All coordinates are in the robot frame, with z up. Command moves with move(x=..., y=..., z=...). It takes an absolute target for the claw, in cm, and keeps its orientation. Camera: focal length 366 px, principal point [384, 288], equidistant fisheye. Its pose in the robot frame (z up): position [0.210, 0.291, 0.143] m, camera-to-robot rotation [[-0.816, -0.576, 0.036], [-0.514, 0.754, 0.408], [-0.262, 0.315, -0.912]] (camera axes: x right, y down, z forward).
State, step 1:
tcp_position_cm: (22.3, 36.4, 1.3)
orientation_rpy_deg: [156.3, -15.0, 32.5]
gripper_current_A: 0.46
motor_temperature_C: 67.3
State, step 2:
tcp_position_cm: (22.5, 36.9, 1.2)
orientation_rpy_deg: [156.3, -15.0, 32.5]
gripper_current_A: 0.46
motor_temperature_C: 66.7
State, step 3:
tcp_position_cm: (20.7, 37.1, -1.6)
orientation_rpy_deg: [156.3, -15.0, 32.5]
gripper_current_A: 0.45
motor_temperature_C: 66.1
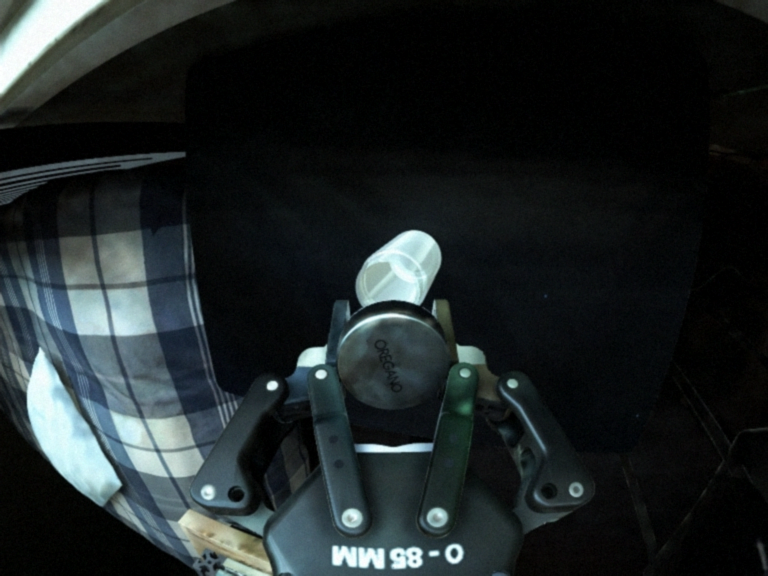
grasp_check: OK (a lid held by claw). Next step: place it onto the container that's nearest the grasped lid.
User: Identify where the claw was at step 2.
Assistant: (22.5, 36.9, 1.2)

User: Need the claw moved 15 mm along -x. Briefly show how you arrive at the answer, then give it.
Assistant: Now at (20.7, 37.1, -1.6)
Move by (-1.5, 0.0, 0.0)
x: 20.7 - 1.5 = 19.2
y: 37.1 + 0.0 = 37.1
z: -1.6 + 0.0 = -1.6
Final answer: move(x=19.2, y=37.1, z=-1.6)

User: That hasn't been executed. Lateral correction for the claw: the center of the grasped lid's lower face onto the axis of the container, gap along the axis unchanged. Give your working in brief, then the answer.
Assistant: Now at (20.7, 37.1, -1.6)
Move by (1.7, 0.9, 0.0)
x: 20.7 + 1.7 = 22.4
y: 37.1 + 0.9 = 38.0
z: -1.6 + 0.0 = -1.6
Final answer: move(x=22.4, y=38.0, z=-1.6)
